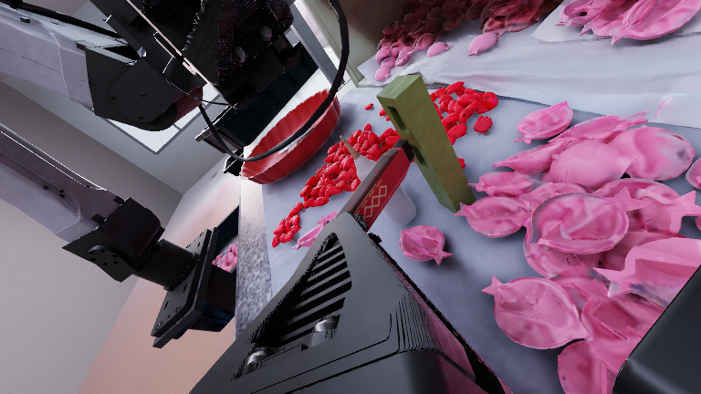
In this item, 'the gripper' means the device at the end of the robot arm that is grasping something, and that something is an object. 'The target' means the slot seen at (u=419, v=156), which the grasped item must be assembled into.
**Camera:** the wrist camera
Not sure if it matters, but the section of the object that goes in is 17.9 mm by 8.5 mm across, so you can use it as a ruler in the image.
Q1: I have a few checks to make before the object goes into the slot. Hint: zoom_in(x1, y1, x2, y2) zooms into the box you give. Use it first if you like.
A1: zoom_in(310, 80, 460, 230)
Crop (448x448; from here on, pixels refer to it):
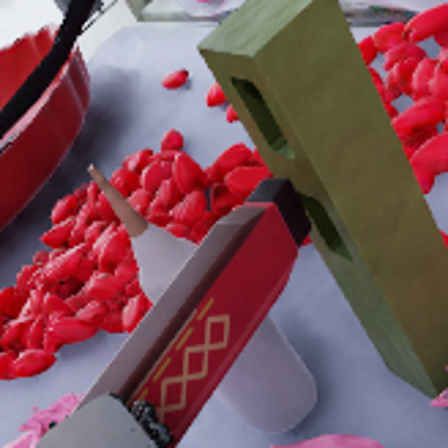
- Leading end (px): [288, 202]
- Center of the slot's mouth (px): [325, 227]
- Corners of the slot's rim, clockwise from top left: [294, 190], [320, 201], [355, 263], [329, 250]
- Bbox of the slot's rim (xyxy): [294, 190, 355, 263]
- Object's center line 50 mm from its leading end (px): [150, 394]
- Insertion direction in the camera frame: [0.74, -0.67, -0.03]
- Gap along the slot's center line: 5 mm
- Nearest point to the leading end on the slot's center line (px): [308, 242]
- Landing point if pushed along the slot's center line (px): [307, 185]

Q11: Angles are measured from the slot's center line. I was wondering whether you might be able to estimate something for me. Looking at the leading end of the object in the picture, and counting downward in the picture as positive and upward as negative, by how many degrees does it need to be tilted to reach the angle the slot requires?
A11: +11°

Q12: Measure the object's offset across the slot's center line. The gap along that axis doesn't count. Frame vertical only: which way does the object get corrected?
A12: Toward the bottom

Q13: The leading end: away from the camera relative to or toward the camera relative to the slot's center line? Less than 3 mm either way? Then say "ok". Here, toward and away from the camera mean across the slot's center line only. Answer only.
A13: Toward

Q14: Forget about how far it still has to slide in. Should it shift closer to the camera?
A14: No

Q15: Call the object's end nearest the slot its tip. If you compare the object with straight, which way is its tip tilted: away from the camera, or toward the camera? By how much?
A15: Away from the camera, 20 degrees
